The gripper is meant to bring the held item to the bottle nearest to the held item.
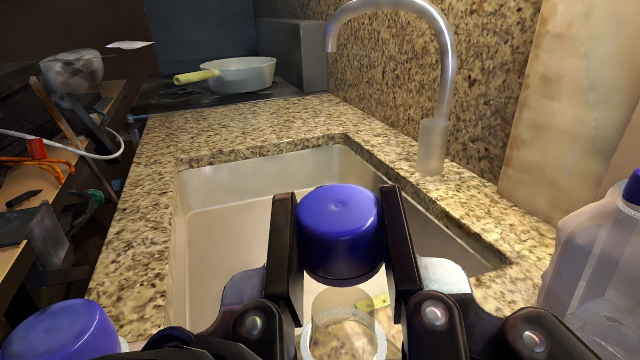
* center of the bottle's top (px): x=342, y=306
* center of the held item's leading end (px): x=342, y=254
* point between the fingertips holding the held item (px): x=338, y=204
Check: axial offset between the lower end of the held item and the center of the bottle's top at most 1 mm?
no
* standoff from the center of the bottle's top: 19.1 mm
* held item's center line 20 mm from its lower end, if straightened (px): x=342, y=205
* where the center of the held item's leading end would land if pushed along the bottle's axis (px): x=342, y=295
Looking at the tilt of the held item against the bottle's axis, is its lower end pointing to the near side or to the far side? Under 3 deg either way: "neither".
far side
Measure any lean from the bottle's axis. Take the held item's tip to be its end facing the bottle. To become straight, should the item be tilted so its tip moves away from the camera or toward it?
It should be tilted so its tip moves toward the camera.
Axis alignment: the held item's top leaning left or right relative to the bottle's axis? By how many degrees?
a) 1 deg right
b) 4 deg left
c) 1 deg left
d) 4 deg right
b
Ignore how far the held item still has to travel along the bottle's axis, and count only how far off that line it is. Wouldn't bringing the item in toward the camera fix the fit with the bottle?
Yes
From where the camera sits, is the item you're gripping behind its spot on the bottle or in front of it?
Behind
